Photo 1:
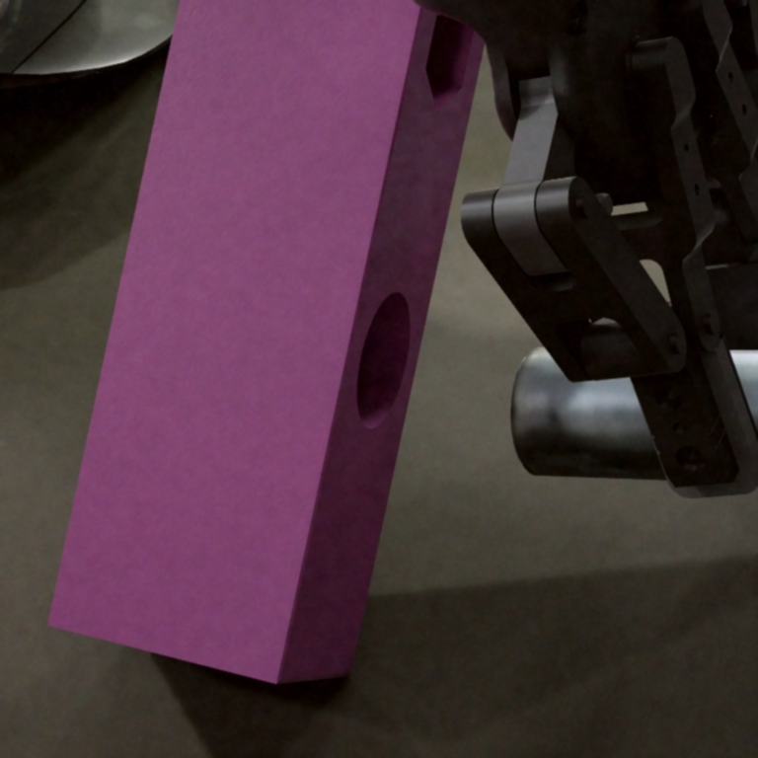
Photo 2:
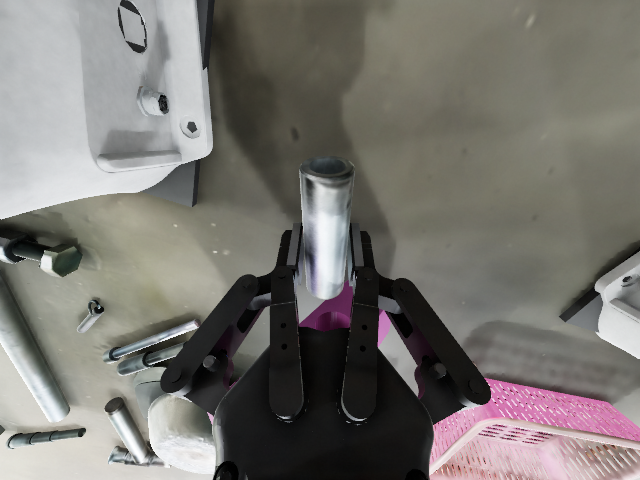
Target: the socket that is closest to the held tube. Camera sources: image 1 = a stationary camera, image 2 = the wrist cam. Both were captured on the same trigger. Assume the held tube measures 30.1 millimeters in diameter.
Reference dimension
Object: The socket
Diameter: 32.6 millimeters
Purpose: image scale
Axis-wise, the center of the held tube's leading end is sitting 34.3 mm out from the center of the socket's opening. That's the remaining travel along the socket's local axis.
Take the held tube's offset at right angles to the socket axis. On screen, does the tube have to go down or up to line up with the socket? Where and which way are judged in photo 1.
Up
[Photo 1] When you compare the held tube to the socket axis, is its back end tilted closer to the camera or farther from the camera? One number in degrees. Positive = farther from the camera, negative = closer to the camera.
-7
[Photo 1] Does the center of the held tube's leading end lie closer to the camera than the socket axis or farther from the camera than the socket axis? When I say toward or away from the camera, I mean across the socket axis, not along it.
farther
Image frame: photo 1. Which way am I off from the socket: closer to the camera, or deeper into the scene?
Deeper into the scene.
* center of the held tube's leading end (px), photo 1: (534, 411)
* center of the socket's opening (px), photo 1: (384, 360)
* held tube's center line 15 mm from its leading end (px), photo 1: (593, 413)
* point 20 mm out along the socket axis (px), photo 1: (463, 377)
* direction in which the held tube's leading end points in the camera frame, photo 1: [-0.90, -0.02, 0.43]
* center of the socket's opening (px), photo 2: (333, 326)
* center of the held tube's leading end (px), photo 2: (324, 284)
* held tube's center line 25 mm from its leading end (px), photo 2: (325, 263)
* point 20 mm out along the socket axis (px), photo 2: (334, 308)
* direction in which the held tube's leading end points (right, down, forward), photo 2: [0.00, 0.75, 0.66]
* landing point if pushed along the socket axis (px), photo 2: (324, 315)
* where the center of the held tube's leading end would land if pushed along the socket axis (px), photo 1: (398, 382)
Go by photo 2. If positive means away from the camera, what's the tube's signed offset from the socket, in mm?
+11.5 mm
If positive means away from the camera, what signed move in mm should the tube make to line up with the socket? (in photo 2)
-11.5 mm
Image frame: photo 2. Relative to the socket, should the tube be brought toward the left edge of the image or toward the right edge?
It should be brought toward the right edge.
